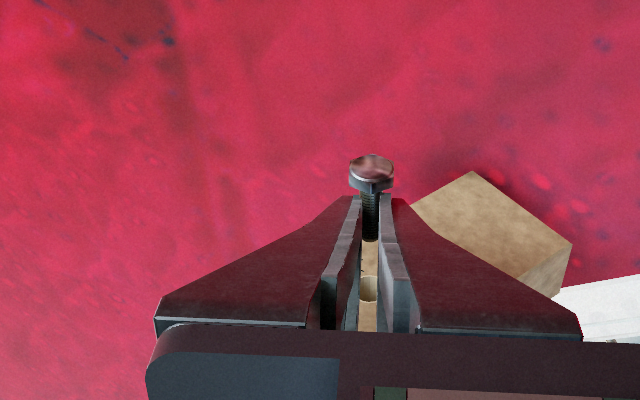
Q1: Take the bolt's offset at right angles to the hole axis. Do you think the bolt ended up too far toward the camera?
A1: Yes

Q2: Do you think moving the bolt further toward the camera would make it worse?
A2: Yes

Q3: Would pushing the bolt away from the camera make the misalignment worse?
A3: No

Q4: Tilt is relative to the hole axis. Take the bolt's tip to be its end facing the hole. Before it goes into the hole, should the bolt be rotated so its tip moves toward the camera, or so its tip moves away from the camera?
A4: It should be rotated so its tip moves away from the camera.

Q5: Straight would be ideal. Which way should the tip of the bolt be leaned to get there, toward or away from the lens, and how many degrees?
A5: Away from the lens, 4°

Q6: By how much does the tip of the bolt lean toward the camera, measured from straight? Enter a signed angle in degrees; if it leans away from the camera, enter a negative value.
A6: 4°
